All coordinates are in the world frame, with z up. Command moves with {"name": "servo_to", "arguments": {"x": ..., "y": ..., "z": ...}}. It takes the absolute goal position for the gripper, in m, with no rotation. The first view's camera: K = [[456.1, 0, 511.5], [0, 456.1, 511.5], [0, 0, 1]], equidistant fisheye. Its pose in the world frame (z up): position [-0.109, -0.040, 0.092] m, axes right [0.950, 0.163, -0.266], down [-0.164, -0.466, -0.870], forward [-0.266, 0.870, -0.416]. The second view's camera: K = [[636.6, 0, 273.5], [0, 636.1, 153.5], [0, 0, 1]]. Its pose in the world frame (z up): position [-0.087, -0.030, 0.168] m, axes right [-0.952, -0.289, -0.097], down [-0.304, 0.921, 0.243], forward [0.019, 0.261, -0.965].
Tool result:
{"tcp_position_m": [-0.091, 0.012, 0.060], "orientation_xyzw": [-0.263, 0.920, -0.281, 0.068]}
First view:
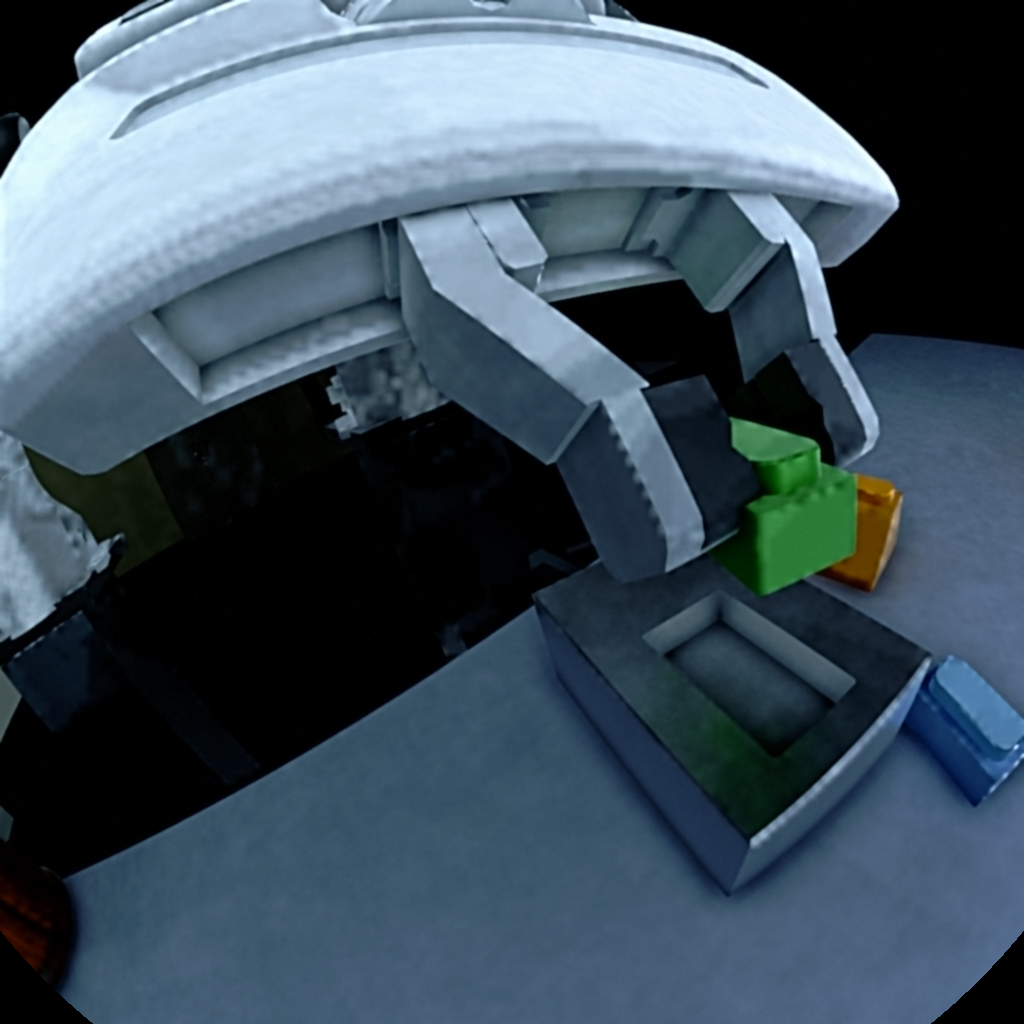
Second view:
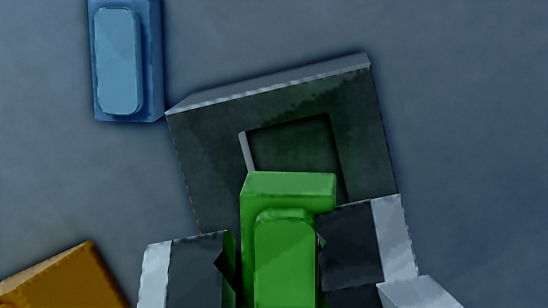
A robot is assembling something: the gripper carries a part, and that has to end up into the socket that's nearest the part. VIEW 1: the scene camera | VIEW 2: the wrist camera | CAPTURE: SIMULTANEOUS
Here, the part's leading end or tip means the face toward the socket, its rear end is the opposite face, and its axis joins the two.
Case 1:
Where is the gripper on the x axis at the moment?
-0.091

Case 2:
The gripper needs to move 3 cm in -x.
{"name": "servo_to", "arguments": {"x": -0.121, "y": 0.012, "z": 0.060}}

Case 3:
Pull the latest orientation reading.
[-0.263, 0.920, -0.281, 0.068]
